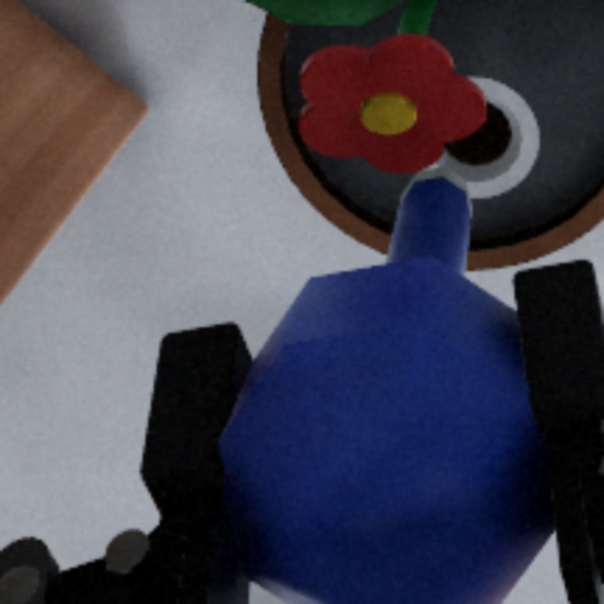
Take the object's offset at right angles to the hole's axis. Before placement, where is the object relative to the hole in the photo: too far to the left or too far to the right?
It's too far to the left.
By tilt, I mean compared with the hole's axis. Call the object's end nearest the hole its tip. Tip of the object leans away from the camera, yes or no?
Yes
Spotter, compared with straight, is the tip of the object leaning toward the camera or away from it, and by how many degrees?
Away from the camera, 7°
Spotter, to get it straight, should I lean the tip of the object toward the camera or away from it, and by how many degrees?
Toward the camera, 7°
